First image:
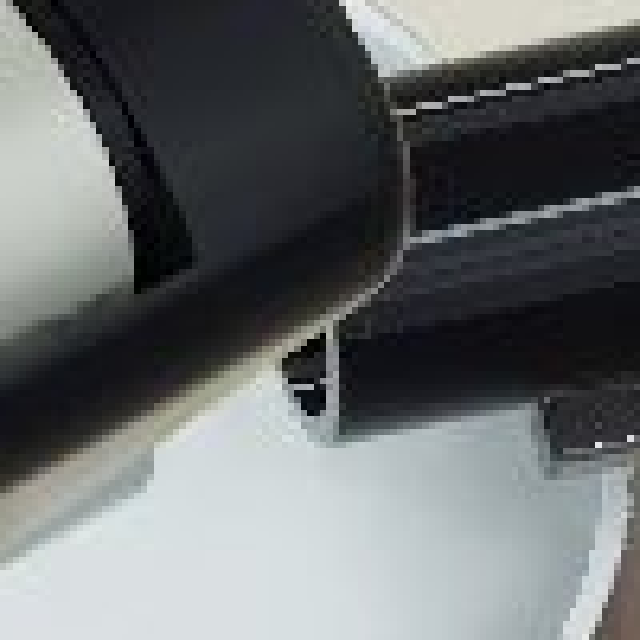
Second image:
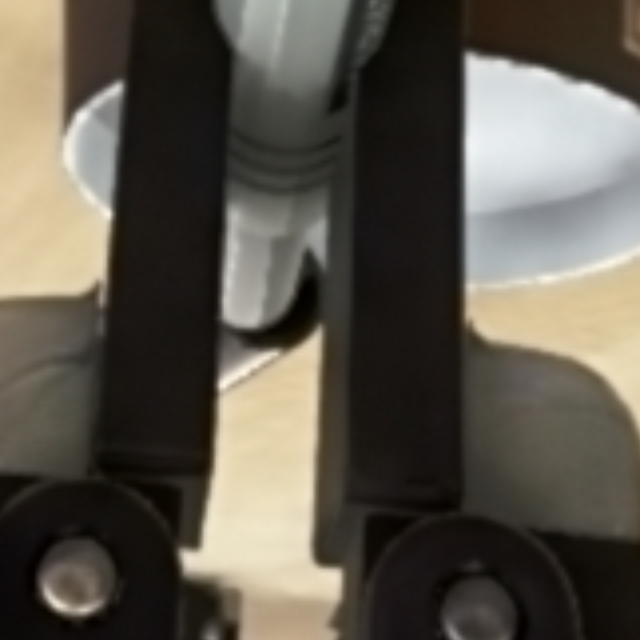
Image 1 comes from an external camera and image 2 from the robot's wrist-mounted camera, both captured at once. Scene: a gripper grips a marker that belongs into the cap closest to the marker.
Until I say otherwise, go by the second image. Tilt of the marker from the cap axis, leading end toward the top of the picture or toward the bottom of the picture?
Down

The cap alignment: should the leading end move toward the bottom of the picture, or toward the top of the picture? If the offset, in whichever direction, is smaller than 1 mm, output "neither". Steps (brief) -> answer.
Leading end at (246, 282), cap at (271, 284)
Gap along the axis ≈ 9.7 mm
Pushed straight in, it lands at (209, 309)
Its miss has a component of 31.0 px toward the bottom of the picture
Scale that way ≈ 9.91 px/mm
Offset = 31.0 / 9.91 = 3.1 mm
So: Up

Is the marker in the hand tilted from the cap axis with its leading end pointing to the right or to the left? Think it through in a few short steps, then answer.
Leading end at (246, 282)
50 mm back along its center line: (295, 31)
If it were straight, that would be at (505, 87)
The difference has a component of 193.6 px to the left
At about 12.62 px/mm, that's 193.6 / 12.62 = 15.3 mm
Its back end leans asin(15.3 / 50) = 18° that way, so its leading end points to the right
So: Right
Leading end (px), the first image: (81, 384)
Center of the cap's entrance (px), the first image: (287, 278)
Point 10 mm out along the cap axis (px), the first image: (21, 336)
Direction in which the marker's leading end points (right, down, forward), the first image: [0.83, -0.43, 0.35]
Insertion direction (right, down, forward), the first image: [0.96, -0.21, 0.17]
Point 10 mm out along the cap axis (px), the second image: (311, 255)
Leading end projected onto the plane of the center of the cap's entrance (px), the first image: (341, 328)

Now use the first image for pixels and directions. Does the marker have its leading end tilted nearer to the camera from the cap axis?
No

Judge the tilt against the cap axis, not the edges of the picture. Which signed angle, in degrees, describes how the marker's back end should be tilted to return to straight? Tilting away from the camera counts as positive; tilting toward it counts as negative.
+11°
